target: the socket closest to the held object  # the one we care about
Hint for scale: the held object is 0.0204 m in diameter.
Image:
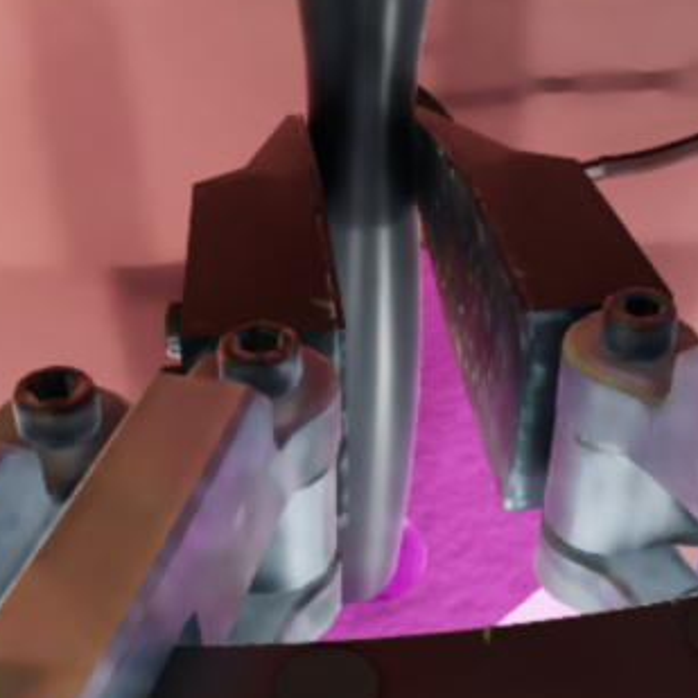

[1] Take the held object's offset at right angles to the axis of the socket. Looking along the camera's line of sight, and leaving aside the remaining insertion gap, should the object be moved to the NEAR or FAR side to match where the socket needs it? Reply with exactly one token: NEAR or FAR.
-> FAR
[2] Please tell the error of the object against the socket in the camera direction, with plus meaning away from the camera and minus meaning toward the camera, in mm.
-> -3.9 mm
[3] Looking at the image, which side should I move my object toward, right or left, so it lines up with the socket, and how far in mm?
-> Right, 5.0 mm
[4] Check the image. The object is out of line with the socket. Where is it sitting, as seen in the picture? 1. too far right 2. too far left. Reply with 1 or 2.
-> 2
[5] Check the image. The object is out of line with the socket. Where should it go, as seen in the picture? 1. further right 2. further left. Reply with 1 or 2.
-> 1
